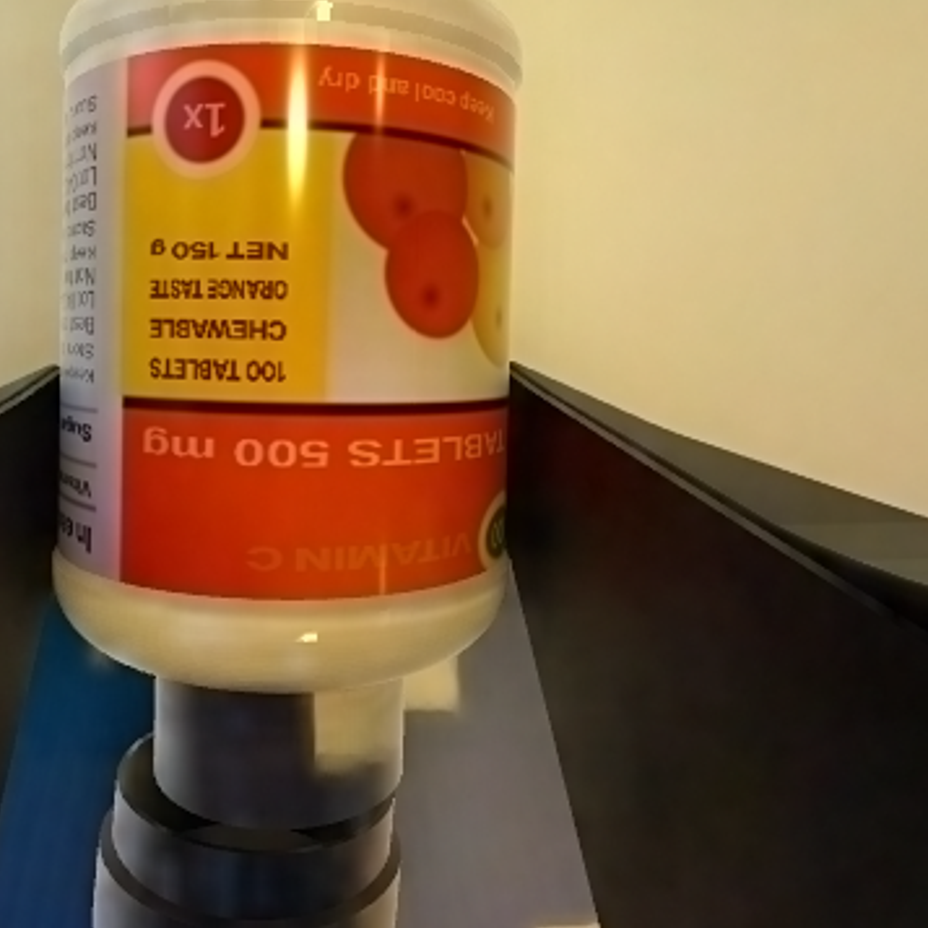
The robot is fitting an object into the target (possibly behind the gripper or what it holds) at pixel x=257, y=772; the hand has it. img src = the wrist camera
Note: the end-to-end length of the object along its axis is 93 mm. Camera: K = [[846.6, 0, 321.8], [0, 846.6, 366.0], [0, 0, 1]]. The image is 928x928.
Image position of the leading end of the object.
[279, 759]
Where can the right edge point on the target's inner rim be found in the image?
[388, 782]
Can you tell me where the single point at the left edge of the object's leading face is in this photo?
[156, 757]
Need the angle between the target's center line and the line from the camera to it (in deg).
63.2
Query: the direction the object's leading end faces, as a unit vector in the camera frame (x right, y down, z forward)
[-0.02, 1.00, 0.03]
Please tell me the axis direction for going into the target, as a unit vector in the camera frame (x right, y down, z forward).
[-0.09, 1.00, 0.02]
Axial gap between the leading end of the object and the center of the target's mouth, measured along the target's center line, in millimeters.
3 mm
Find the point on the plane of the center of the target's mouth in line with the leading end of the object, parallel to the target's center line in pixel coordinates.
[277, 781]
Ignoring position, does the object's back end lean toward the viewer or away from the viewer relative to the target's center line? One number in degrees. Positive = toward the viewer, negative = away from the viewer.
0.5
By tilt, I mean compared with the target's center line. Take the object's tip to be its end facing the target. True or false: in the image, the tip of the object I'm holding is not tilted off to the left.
True
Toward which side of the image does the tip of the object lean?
Right
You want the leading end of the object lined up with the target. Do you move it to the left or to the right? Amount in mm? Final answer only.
3 mm left
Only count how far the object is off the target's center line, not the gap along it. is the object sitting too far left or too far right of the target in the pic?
too far right
